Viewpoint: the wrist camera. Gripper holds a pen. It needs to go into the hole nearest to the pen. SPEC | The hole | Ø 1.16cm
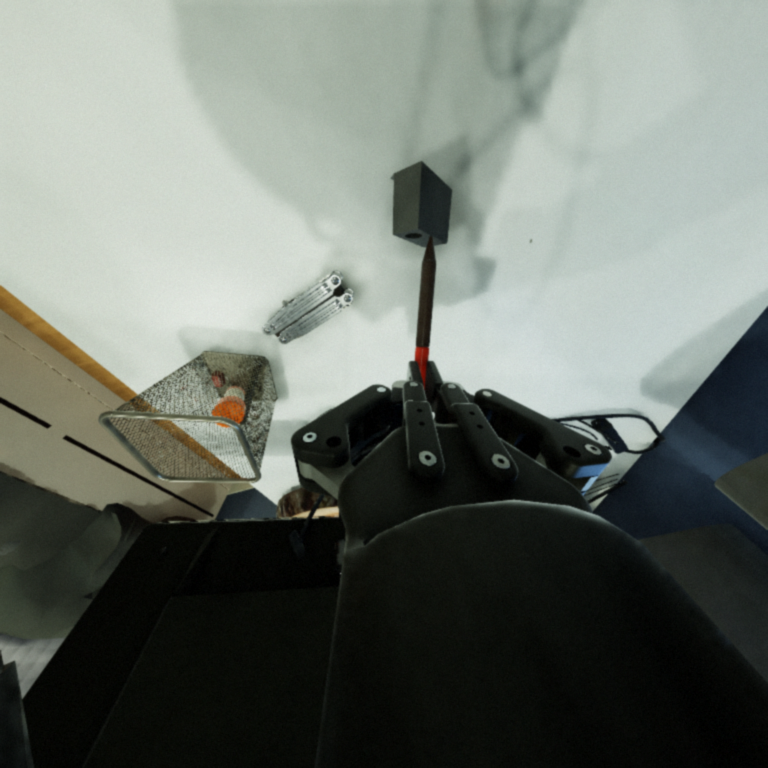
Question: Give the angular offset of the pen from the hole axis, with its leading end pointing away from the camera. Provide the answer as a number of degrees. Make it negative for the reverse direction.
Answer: 9

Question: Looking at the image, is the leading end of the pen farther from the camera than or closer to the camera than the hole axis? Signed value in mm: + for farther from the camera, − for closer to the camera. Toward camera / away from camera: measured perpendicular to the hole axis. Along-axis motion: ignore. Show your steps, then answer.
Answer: Leading end at (431, 236), hole at (413, 235)
Gap along the axis ≈ 0.8 mm
Pushed straight in, it lands at (431, 235)
Its miss has a component of 0.0 px closer to the camera
Scale that way ≈ 0.46 px/mm
Offset = 0.0 / 0.46 = 0.0 mm
So: 0.0

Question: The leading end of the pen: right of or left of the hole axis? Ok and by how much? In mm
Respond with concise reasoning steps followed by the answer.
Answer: Leading end at (431, 236), hole at (413, 235)
Gap along the axis ≈ 0.8 mm
Pushed straight in, it lands at (431, 235)
Its miss has a component of 17.7 px right
Scale that way ≈ 1.47 px/mm
Offset = 17.7 / 1.47 = 12.0 mm
So: Right, 12.0 mm

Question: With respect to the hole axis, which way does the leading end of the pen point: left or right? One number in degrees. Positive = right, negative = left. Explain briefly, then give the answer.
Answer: Leading end at (431, 236)
50 mm back along its center line: (425, 312)
If it were straight, that would be at (425, 313)
The difference has a component of 1.0 px left
At about 1.37 px/mm, that's 1.0 / 1.37 = 0.7 mm
Its back end leans asin(0.7 / 50) = 1° that way, so its leading end points right
So: 1

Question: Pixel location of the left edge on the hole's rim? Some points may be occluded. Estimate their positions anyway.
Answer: (405, 236)

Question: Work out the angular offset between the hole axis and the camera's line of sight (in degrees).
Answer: 75 degrees

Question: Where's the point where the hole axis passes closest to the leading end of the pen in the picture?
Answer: (413, 237)
